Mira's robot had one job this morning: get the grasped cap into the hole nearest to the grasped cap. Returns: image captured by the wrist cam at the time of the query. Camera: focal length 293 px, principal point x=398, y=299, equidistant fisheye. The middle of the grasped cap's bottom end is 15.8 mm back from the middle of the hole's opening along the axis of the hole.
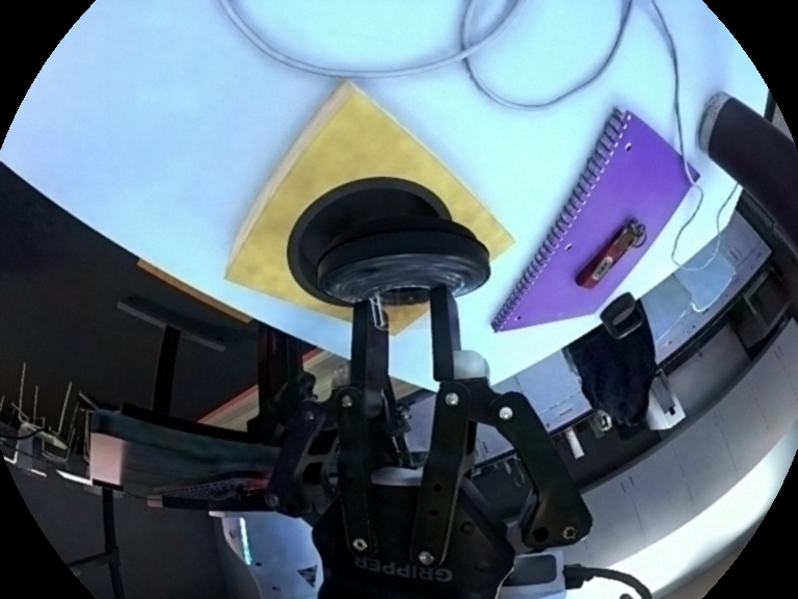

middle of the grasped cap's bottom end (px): x=402, y=254
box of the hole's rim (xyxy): [297, 187, 444, 301]
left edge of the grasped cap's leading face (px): x=330, y=261
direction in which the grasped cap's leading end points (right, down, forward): [-0.06, -0.97, 0.25]
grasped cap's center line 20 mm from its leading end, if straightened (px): x=415, y=285
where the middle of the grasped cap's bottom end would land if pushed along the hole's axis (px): x=394, y=233

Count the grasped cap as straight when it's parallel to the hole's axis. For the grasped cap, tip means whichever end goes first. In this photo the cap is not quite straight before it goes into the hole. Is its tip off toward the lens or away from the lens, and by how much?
Toward the lens, 21°

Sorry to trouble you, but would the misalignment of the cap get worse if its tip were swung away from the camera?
No

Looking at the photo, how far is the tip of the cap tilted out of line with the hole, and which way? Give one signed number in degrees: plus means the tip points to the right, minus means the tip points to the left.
14°

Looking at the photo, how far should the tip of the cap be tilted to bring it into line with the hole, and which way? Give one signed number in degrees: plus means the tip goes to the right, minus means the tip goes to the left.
-14°

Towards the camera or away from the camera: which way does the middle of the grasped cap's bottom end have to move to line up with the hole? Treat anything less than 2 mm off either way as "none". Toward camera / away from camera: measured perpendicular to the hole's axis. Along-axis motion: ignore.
away

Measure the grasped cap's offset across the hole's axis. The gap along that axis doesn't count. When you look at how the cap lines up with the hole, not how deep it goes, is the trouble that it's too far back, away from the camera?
No
